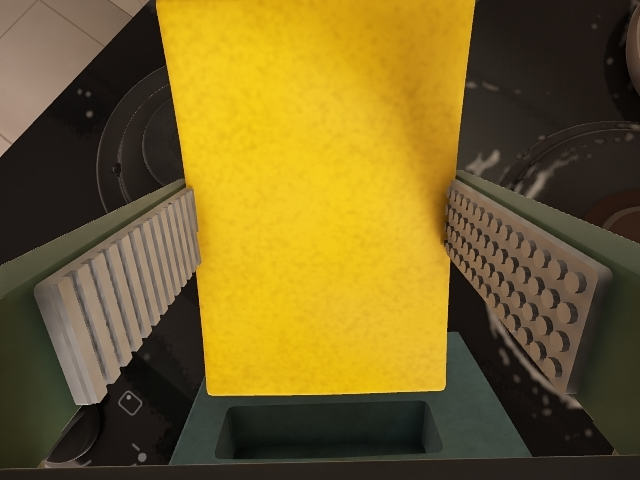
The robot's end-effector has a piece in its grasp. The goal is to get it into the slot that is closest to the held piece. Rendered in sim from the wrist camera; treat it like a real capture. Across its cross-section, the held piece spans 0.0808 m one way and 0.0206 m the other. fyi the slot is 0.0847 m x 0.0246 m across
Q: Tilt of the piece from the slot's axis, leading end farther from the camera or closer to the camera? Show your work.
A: Leading end at (325, 377)
50 mm back along its center line: (321, 243)
If it were straight, that would be at (320, 250)
The difference has a component of 7.6 px farther from the camera
At about 1.25 px/mm, that's 7.6 / 1.25 = 6.1 mm
Its back end leans asin(6.1 / 50) = 7° that way, so its leading end points closer to the camera
Answer: closer

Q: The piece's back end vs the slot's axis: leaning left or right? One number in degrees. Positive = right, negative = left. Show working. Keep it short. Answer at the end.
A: Leading end at (325, 377)
50 mm back along its center line: (321, 243)
If it were straight, that would be at (320, 250)
The difference has a component of 1.6 px right
At about 3.18 px/mm, that's 1.6 / 3.18 = 0.5 mm
Its back end leans asin(0.5 / 50) = 1° that way, so its leading end points left
Answer: 1

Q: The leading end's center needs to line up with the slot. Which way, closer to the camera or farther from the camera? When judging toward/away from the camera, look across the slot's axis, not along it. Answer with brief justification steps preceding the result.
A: Leading end at (325, 377), slot at (327, 428)
Gap along the axis ≈ 27.4 mm
Pushed straight in, it lands at (327, 432)
Its miss has a component of 4.4 px closer to the camera
Scale that way ≈ 2.24 px/mm
Offset = 4.4 / 2.24 = 2.0 mm
Answer: farther

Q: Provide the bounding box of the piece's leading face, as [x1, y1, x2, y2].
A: [205, 359, 447, 399]

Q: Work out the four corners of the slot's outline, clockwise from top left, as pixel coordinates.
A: (227, 406), (426, 400), (446, 454), (211, 461)

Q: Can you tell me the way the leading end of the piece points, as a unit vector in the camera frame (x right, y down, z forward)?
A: [0.03, 0.97, 0.26]

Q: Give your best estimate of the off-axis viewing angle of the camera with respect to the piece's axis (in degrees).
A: 54°

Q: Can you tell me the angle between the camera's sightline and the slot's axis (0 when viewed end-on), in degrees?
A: 40°
